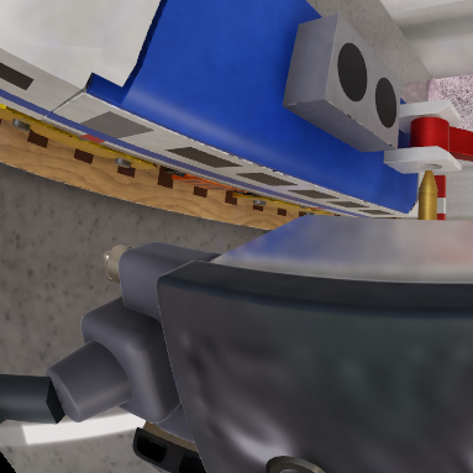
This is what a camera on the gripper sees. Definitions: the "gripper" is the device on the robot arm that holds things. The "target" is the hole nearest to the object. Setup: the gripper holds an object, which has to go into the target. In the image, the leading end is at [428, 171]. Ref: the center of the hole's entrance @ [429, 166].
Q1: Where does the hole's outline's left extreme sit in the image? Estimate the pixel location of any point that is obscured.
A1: [417, 165]

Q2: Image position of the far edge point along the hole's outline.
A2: [429, 168]

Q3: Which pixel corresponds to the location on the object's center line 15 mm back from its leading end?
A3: [427, 205]

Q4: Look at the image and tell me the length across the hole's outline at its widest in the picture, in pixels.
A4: 23 px

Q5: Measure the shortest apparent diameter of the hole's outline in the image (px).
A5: 5 px

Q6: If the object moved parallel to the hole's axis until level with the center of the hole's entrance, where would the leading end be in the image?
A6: [429, 164]

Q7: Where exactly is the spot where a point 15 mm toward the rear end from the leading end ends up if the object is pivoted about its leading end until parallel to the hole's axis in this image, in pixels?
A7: [427, 205]

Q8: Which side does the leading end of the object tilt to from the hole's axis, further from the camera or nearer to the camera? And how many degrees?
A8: Nearer, 2°

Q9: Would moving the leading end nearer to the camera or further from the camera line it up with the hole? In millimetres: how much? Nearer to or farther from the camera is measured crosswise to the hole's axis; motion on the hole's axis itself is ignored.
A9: Hard to tell from this view: somewhere between 2.0 mm nearer and 9.0 mm further. A closer look or another angle would help.
